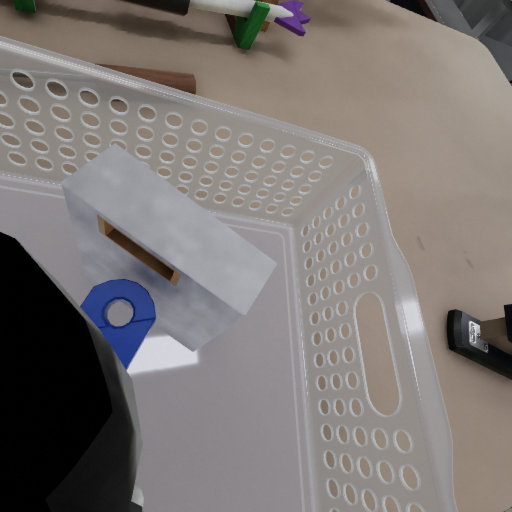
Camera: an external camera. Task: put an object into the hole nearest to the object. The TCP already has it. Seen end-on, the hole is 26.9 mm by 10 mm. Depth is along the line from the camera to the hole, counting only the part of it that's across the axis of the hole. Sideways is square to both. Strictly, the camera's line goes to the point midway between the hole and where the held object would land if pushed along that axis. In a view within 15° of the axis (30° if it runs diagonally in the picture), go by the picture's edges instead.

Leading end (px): x=139, y=284
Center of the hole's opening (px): x=138, y=252
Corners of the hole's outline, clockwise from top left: x=104, y=220, x=174, y=271, x=170, y=281, x=105, y=235
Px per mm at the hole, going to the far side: 1.1
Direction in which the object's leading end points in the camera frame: [0.46, -0.82, 0.34]
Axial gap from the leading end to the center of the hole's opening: 3.4 mm
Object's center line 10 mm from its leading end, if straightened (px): x=120, y=305
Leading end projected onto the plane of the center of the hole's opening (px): x=145, y=278
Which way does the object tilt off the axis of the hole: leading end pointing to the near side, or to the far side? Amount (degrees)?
11° to the near side
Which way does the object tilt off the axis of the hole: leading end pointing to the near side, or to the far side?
Near side
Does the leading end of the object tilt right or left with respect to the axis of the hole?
Left
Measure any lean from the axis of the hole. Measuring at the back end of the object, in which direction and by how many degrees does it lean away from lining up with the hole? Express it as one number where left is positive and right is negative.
-8°
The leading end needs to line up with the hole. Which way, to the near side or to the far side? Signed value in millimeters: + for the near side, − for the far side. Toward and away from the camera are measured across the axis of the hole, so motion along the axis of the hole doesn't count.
16.5
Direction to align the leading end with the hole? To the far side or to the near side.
Near side
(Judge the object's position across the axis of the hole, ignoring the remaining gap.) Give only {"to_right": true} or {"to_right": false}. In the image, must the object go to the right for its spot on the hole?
{"to_right": false}
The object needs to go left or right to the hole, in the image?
Left
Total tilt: 13°
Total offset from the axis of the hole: 18.2 mm
